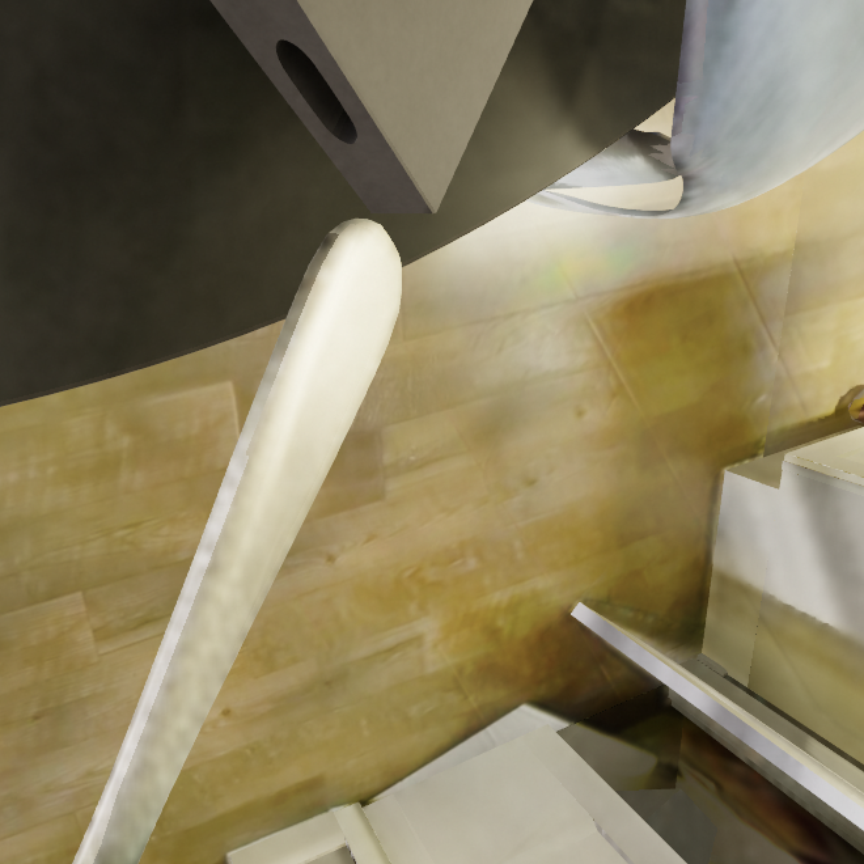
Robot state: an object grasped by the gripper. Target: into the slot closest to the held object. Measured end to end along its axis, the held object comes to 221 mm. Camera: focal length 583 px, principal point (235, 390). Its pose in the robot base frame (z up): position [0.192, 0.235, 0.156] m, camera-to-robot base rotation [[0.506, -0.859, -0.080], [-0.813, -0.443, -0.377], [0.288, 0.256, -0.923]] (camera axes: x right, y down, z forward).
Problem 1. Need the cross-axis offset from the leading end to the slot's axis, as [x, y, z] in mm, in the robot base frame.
[-2.5, 14.4, -11.1]
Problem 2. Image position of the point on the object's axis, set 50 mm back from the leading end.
(237, 563)
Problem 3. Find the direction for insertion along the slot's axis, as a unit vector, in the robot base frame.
[0.98, 0.00, -0.22]
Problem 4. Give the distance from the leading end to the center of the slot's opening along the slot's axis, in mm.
18.3 mm
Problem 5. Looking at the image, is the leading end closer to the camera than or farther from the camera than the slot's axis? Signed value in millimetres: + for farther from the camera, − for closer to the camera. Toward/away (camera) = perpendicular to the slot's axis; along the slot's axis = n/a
-4.9
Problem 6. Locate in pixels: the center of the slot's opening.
(318, 96)
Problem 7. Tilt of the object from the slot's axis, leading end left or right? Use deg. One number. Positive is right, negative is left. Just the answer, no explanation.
0
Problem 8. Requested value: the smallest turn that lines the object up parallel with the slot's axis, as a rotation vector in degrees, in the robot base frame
[0, -6, 2]
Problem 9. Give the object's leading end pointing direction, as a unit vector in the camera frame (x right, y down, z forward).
[0.42, -0.88, 0.22]
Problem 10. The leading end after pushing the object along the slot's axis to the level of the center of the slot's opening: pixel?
(433, 127)
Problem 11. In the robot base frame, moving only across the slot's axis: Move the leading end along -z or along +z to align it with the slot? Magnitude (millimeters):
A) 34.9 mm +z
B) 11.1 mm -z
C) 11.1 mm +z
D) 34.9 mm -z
B
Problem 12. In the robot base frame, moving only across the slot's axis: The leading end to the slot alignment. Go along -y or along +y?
+y
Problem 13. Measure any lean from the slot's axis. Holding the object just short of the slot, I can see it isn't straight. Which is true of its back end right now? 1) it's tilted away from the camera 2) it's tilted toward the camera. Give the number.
2
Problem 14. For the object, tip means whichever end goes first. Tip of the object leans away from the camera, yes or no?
Yes
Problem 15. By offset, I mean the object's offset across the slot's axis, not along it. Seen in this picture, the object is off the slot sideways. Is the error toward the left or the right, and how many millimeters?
Toward the right, 17.7 mm
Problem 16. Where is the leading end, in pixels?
(383, 234)
